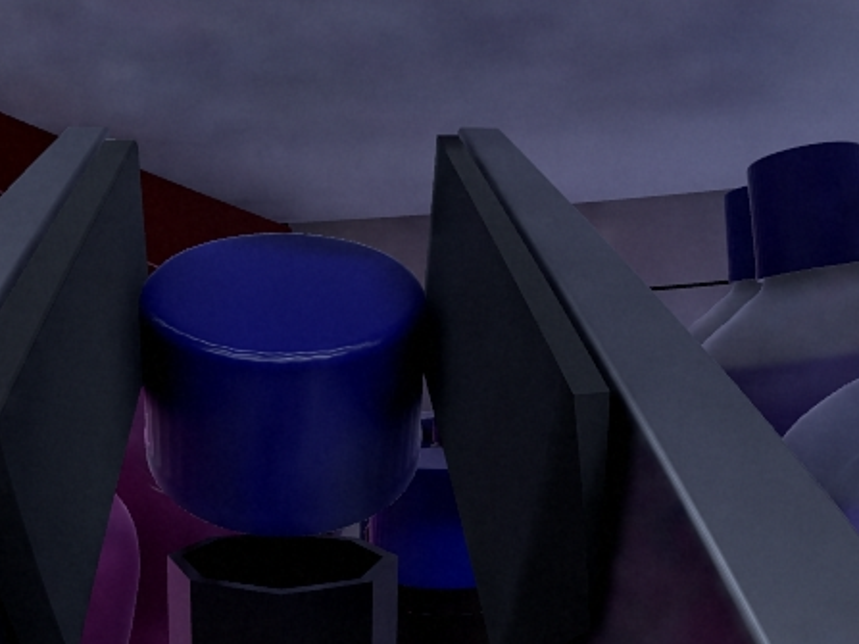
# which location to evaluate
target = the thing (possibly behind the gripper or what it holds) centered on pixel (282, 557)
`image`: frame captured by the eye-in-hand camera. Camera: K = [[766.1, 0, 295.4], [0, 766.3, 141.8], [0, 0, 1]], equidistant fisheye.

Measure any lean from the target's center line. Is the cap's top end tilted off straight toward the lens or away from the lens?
Toward the lens, 31 degrees.
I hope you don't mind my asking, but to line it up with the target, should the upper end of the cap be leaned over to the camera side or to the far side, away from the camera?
Far side
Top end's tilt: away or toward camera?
toward
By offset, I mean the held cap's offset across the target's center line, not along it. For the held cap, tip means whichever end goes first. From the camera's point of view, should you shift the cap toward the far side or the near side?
The near side
